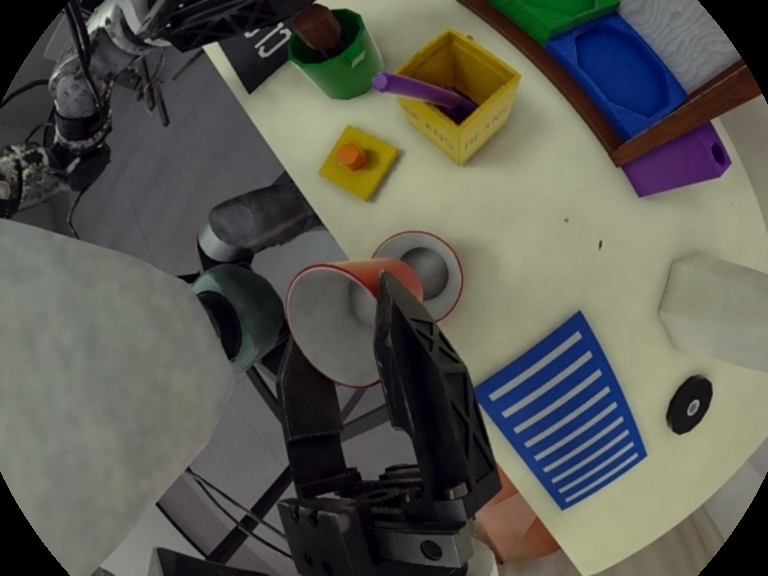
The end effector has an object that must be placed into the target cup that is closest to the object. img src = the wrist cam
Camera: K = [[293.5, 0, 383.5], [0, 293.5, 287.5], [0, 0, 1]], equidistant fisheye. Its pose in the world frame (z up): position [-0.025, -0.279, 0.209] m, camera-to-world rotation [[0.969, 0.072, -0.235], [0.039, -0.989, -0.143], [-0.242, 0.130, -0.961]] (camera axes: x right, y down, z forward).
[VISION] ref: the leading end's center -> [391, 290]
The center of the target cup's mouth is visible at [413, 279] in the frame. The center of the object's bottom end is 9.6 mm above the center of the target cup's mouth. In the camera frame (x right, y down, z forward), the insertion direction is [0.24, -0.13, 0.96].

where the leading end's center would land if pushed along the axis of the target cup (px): [395, 288]
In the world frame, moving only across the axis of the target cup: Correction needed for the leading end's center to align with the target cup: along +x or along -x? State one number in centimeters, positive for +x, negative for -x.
1.01
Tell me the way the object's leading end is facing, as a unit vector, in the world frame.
[0.24, 0.21, -0.95]
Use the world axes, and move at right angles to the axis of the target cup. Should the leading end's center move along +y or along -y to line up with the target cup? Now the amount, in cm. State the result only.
+y, 0.52 cm
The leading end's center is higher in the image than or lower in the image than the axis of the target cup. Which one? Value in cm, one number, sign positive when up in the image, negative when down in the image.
-0.48
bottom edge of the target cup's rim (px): [413, 324]
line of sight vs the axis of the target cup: 10 deg
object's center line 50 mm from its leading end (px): [334, 331]
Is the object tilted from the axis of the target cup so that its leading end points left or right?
right
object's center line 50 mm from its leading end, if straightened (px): [361, 309]
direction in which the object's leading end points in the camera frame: [0.47, -0.31, 0.83]
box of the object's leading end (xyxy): [362, 257, 423, 321]
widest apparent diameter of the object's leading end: 67 px
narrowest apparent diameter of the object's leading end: 56 px
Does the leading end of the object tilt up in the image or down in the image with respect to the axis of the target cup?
up
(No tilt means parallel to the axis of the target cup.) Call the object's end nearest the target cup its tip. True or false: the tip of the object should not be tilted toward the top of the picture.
True
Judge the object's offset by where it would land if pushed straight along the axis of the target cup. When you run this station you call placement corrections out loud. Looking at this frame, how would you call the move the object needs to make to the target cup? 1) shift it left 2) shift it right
2
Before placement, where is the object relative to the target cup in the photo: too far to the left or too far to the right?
It's too far to the left.
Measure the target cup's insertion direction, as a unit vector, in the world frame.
[0.00, 0.00, -1.00]
